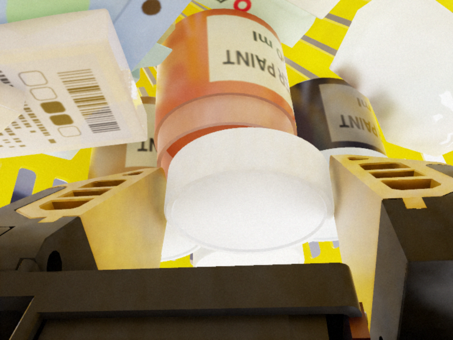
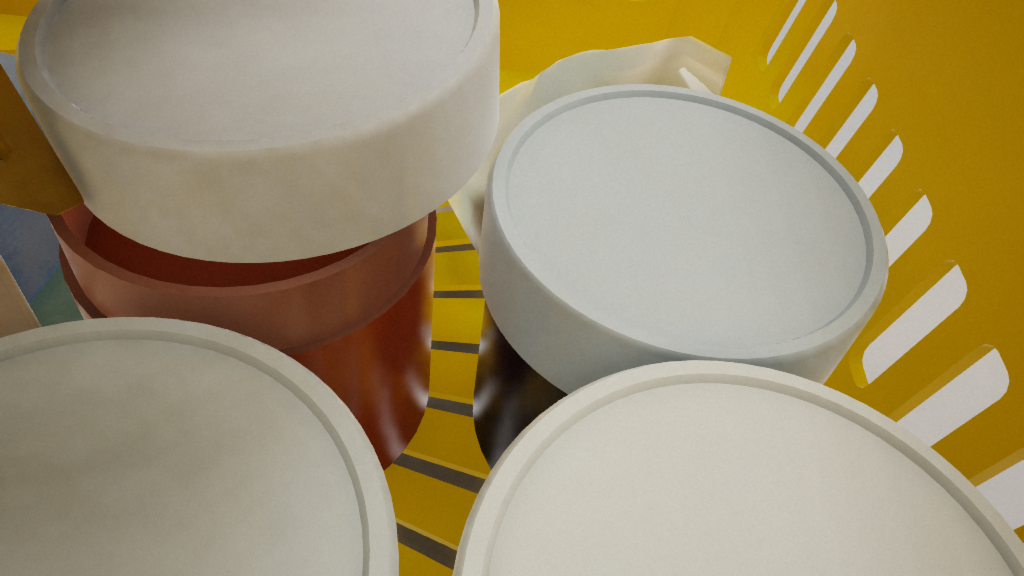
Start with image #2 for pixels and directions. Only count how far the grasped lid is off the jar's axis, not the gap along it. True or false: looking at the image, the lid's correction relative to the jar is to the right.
False

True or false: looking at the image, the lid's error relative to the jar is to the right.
True

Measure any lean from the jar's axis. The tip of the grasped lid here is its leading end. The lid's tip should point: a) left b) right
a

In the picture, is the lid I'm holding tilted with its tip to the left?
No

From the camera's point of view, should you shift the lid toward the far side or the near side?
The near side

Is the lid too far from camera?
Yes

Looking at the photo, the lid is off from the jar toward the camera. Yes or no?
No
